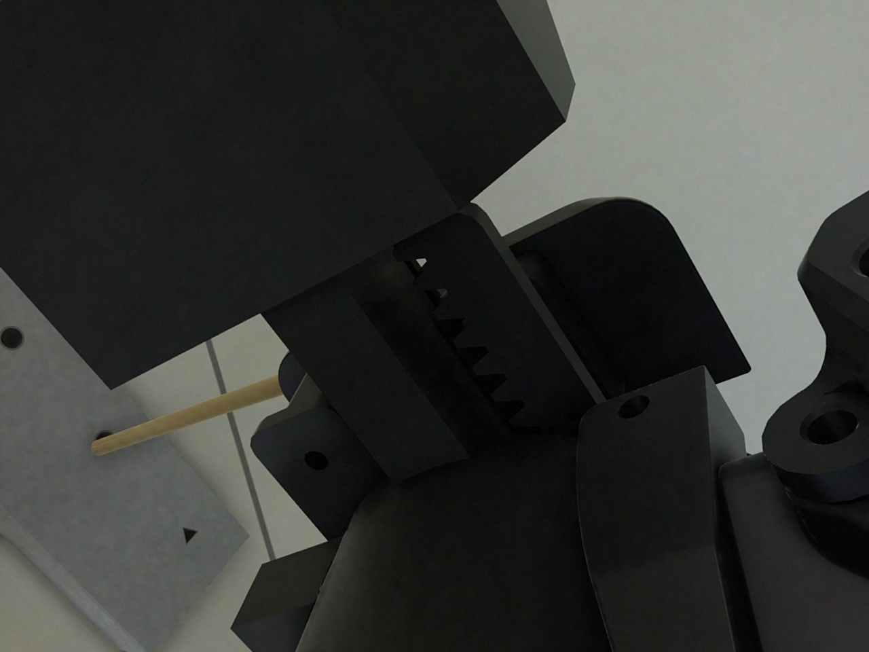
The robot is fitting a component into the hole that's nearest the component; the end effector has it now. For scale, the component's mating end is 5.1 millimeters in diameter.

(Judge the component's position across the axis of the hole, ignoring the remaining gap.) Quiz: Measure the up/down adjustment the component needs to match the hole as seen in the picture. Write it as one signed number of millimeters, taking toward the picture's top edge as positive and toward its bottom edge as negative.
+2 mm
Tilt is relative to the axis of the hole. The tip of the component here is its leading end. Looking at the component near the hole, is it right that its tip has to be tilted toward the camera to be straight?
No
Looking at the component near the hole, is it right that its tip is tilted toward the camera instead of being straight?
Yes
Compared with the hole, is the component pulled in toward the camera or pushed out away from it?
Pulled in
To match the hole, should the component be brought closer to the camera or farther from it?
Farther
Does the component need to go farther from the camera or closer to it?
Farther from the camera, by 7 mm.
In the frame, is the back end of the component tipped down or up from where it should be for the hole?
up
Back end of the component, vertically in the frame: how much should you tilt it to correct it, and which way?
9°, down
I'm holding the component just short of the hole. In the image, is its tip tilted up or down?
Down
